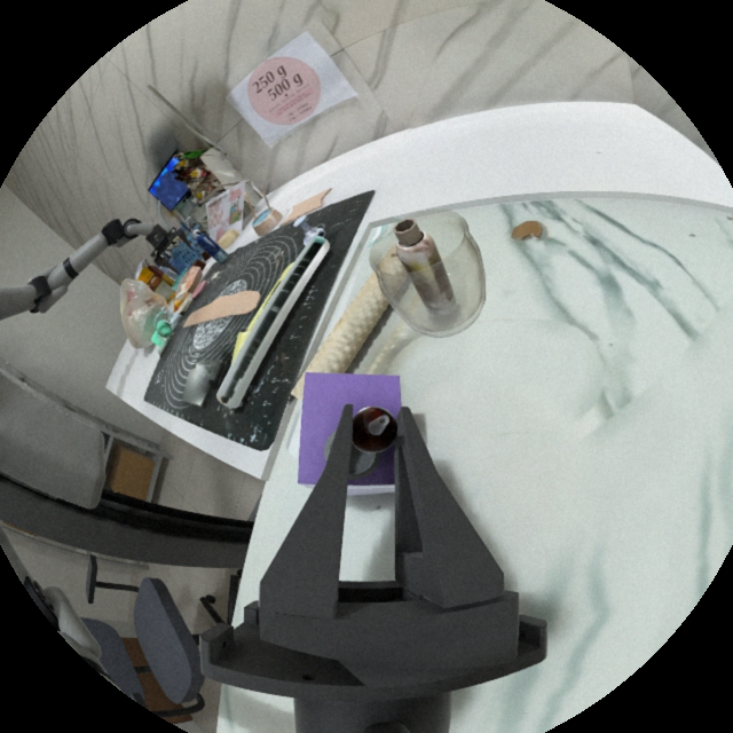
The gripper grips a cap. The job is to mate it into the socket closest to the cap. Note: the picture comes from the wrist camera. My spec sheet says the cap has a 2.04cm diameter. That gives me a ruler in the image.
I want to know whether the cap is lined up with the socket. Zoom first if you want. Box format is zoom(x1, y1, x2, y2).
zoom(280, 360, 420, 500)
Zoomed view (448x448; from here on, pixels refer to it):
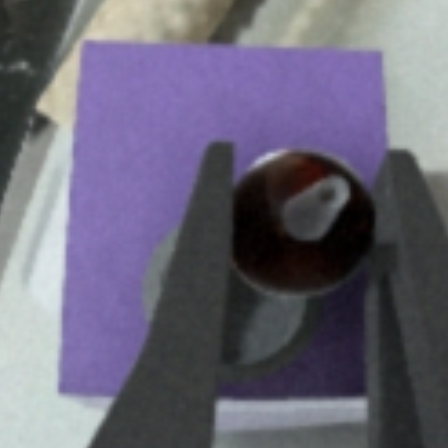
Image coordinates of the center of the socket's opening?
(233, 293)
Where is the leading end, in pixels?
(290, 231)
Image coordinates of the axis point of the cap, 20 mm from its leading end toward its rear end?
(307, 216)
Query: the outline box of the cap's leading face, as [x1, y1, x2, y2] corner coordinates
[222, 165, 357, 298]
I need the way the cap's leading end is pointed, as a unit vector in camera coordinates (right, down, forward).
[-0.09, 0.33, 0.94]
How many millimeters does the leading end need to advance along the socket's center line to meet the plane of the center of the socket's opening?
Unclear from nearly end-on: about 0 to 11 mm. A look from the side would help.
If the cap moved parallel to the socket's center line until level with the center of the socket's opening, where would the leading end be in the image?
(286, 240)
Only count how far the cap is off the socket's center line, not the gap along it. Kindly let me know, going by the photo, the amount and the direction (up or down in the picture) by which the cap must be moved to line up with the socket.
Down, 8.6 mm
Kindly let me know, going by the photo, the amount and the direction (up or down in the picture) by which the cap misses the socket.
Up, 8.6 mm
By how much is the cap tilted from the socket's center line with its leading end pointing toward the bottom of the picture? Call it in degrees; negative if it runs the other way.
-9
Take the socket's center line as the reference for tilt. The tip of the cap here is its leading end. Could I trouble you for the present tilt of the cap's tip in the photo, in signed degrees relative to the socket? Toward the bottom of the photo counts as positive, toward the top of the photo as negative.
-9°
